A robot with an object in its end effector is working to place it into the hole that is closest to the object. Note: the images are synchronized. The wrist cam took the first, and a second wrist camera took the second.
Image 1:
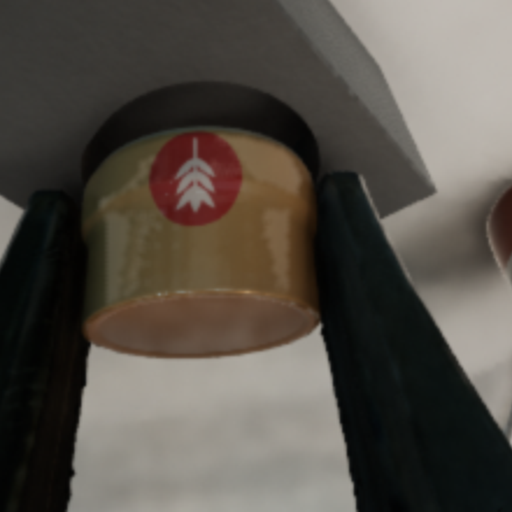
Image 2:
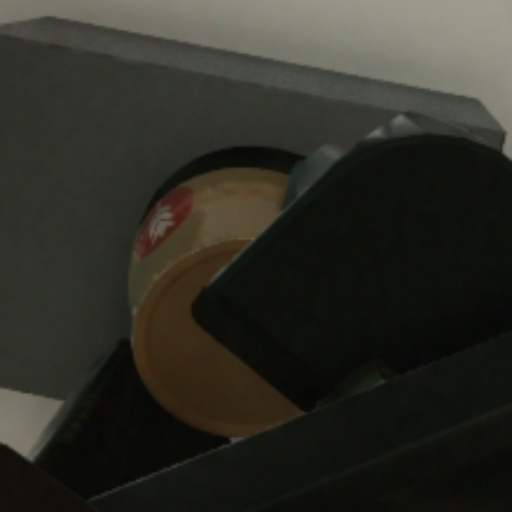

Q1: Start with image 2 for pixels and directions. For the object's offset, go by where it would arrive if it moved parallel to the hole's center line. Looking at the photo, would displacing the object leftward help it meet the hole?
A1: No

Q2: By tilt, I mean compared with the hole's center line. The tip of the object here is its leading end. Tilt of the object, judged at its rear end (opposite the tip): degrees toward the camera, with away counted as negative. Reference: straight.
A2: -6.6°

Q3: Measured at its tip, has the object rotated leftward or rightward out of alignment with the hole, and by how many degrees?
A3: Leftward, 10.5°

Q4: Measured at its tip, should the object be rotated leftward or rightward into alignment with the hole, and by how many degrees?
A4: Rightward, 10.5°
